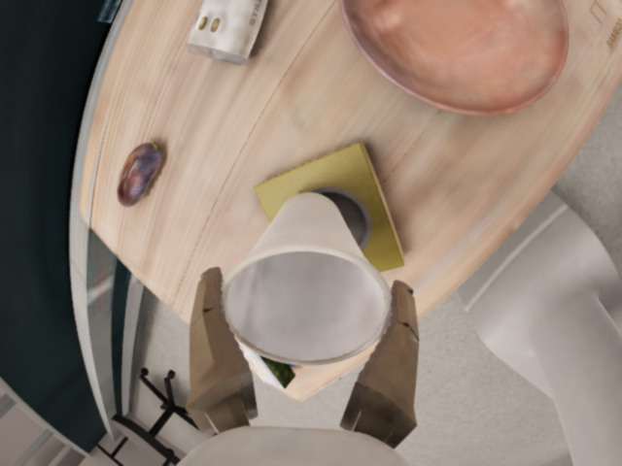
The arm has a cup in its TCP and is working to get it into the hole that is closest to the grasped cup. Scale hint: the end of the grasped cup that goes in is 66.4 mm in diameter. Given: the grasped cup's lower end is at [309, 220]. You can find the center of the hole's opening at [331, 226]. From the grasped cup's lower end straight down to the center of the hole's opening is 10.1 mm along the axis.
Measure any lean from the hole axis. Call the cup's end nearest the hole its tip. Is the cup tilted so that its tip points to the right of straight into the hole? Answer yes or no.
no

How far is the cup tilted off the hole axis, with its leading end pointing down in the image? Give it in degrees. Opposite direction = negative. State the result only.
-7

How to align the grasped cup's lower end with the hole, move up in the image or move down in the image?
down

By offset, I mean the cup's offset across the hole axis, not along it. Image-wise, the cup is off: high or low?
High
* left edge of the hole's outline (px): [298, 222]
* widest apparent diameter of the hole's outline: 70 px
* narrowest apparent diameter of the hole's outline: 63 px
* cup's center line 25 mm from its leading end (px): [309, 233]
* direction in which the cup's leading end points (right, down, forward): [0.01, -0.50, 0.86]
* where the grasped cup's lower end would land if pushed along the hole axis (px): [312, 217]
